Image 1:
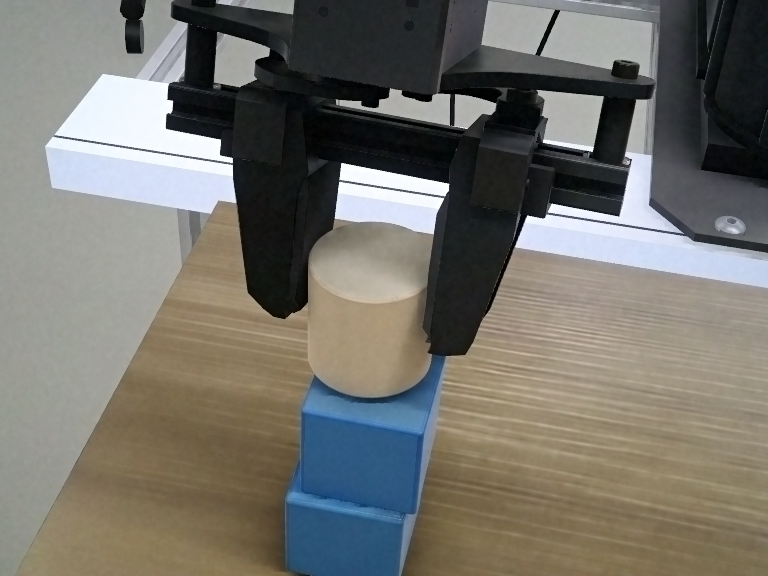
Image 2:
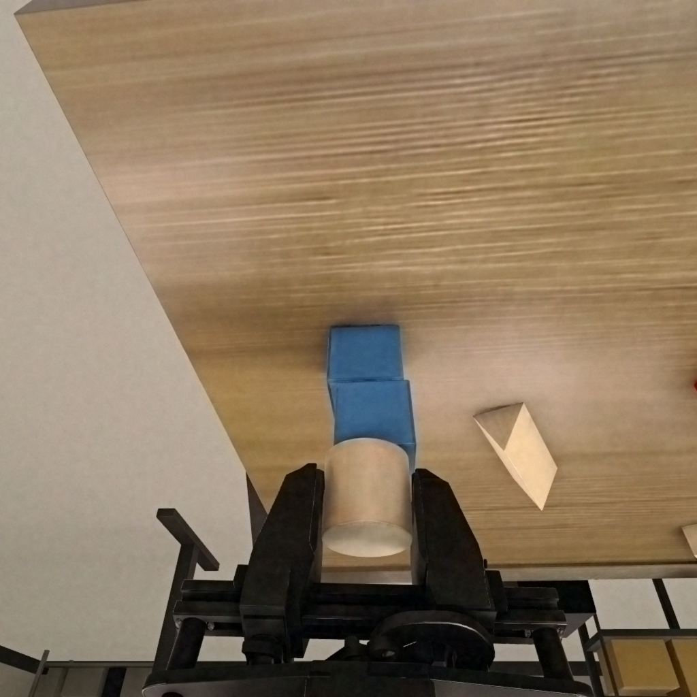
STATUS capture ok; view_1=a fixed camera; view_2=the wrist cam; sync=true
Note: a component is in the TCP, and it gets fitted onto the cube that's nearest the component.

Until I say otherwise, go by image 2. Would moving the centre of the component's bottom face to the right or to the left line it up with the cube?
right
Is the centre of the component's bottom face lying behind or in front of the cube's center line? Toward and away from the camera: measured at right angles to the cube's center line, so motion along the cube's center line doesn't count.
in front
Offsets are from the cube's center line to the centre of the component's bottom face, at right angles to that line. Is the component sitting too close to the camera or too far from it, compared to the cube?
Too close
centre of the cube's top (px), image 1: [375, 380]
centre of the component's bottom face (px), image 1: [369, 355]
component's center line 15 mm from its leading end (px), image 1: [371, 307]
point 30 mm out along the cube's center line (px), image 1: [380, 281]
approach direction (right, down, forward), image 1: [-0.04, 0.77, 0.64]
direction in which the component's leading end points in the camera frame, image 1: [-0.03, 0.77, 0.64]
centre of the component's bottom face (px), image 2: [366, 459]
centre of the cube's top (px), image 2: [375, 465]
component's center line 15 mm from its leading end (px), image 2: [366, 499]
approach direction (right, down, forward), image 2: [0.02, -0.75, 0.66]
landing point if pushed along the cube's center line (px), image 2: [366, 456]
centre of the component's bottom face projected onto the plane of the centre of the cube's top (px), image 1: [369, 359]
